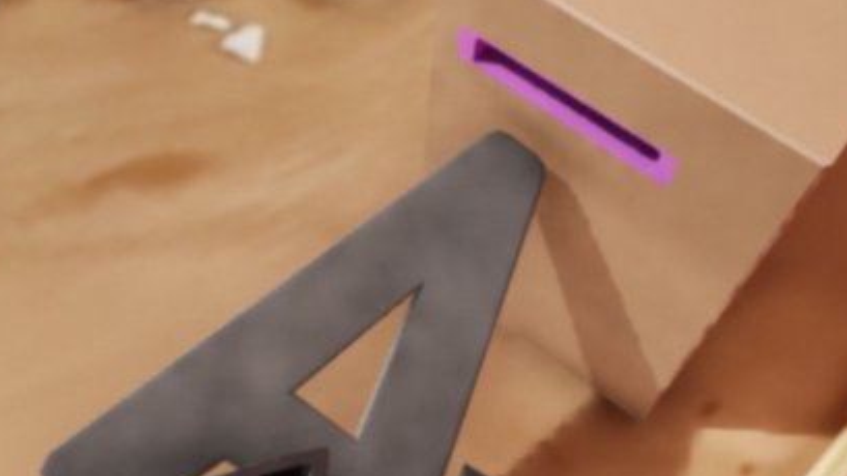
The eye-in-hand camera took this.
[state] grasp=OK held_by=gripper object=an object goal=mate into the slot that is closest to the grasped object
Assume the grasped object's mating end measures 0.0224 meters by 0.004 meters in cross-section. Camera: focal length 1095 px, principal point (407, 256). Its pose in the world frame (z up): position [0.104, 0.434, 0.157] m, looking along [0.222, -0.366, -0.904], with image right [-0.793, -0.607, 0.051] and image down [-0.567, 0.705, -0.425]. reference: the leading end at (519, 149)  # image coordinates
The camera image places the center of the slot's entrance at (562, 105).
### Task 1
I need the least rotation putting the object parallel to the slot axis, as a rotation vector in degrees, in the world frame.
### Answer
[4, 0, -3]
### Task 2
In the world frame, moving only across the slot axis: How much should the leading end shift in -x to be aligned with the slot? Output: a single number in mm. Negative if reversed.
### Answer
2.5
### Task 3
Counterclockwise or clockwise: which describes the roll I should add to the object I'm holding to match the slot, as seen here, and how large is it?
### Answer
Counterclockwise, 16°.
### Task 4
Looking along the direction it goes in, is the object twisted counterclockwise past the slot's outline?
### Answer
No.
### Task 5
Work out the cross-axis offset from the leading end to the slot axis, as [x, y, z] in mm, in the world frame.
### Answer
[-2.5, 0.0, 8.7]
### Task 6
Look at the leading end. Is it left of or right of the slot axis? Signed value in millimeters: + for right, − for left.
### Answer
-0.5
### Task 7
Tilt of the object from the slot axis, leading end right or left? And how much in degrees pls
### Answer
left, 4°
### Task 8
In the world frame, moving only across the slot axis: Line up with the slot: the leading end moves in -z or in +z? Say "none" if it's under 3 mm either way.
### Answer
+z
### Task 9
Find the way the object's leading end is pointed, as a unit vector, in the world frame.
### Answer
[0.05, -1.00, 0.07]
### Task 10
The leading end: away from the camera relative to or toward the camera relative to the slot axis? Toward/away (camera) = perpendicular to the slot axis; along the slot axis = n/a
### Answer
away
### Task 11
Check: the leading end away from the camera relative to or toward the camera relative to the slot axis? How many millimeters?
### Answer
away, 9.1 mm
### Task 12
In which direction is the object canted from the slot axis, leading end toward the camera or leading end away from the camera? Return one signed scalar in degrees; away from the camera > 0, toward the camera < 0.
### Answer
-3
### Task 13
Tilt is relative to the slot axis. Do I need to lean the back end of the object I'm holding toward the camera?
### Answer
Yes.
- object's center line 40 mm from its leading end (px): (307, 440)
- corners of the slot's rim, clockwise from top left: (476, 35), (661, 152), (650, 175), (472, 62)
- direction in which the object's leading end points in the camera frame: [0.57, -0.76, 0.31]
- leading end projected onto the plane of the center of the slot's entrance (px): (530, 135)
